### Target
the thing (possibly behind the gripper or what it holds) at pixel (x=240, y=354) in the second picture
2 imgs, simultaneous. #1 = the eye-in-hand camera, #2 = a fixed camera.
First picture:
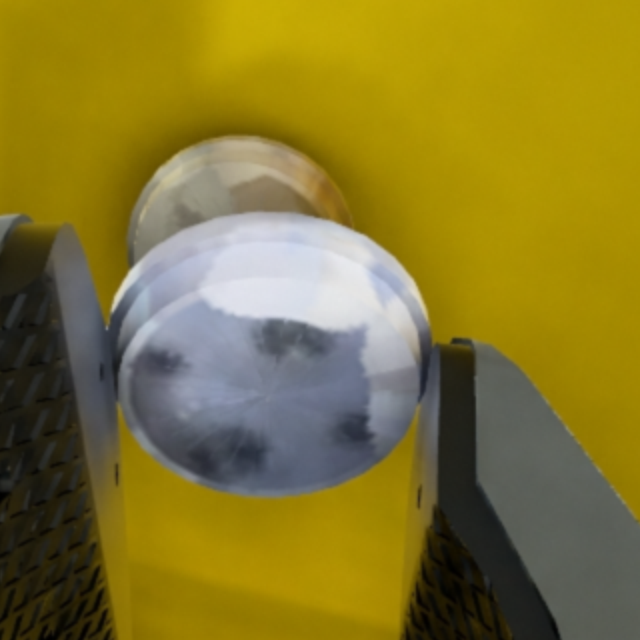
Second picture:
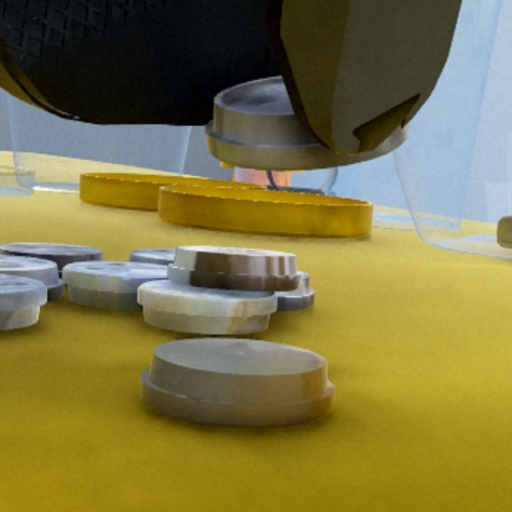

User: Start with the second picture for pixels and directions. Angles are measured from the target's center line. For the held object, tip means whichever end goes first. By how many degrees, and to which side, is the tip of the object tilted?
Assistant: 9° to the right

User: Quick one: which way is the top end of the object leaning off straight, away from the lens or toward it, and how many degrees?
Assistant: Toward the lens, 15°

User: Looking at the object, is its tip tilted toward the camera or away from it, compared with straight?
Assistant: away

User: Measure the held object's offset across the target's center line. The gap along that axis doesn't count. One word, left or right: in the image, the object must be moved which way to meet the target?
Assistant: left

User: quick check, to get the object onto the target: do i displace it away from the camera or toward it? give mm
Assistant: away from the camera, 1 mm
